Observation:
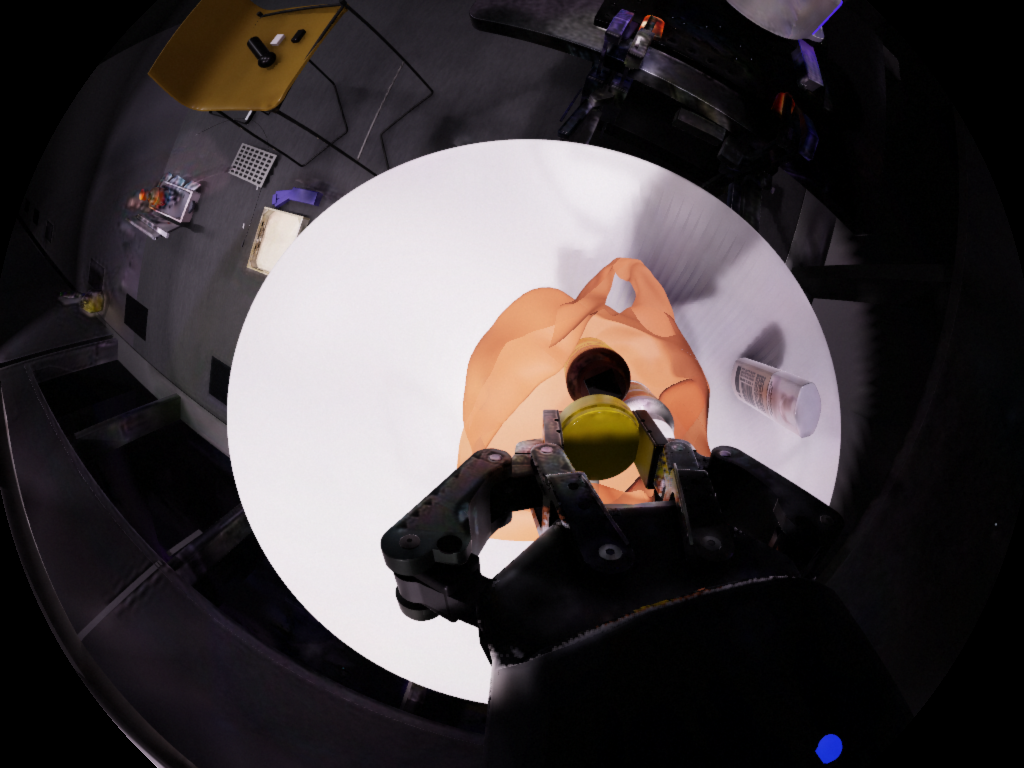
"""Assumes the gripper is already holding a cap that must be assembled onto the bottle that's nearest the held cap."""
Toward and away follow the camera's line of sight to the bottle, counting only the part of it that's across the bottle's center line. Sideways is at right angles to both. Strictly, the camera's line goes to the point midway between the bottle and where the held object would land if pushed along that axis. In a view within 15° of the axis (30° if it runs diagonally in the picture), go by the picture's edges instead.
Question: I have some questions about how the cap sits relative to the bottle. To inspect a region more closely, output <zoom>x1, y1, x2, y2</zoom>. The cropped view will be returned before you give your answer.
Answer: <zoom>460, 320, 660, 520</zoom>
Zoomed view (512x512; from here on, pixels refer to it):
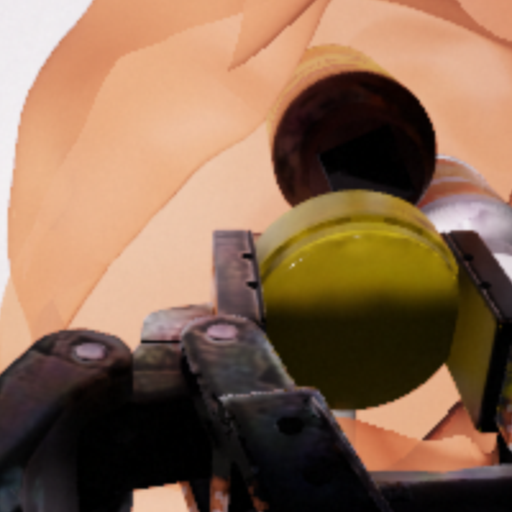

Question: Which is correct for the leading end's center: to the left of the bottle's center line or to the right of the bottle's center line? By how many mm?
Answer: left, 13.8 mm

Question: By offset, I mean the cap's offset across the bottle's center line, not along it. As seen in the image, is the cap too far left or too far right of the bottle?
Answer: Too far left

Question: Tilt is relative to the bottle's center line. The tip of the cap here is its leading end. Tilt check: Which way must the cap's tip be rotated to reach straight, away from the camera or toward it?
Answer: The tip must be rotated 12° away from the camera.

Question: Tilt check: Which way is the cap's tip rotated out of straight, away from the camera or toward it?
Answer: The tip is rotated 12° toward the camera.
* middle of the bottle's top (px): [367, 176]
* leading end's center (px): [346, 285]
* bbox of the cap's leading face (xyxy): [241, 190, 449, 369]
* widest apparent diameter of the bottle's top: 118 px
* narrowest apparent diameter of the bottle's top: 113 px
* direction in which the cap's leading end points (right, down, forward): [0.05, -0.43, 0.90]
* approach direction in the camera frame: [0.11, -0.23, 0.97]
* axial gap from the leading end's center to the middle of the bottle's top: 76.8 mm
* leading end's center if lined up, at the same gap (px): [422, 275]
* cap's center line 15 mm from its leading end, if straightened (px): [356, 316]
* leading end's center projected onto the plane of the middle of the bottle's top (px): [314, 183]
